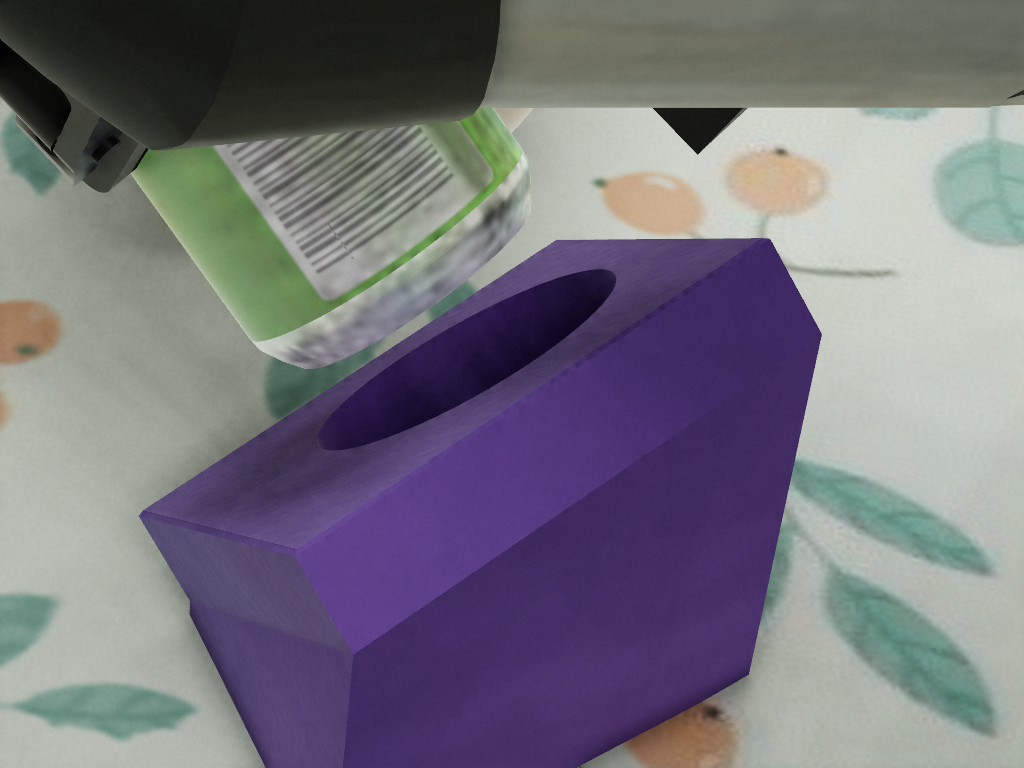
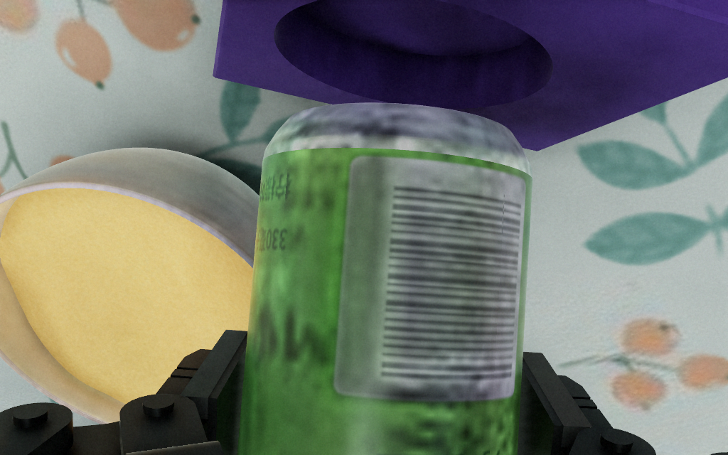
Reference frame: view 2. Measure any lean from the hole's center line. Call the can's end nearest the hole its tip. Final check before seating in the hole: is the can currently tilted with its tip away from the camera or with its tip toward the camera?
It is tilted with its tip 3° toward the camera.

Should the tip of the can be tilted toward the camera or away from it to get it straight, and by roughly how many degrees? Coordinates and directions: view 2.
Away from the camera, 3°

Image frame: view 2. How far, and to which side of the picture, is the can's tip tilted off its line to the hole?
4° to the left

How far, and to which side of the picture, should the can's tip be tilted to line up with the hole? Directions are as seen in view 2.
4° to the right

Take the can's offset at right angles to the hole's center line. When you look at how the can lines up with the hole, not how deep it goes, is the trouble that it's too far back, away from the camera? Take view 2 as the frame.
Yes

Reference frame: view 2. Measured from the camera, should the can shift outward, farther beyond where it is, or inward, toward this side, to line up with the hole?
Inward
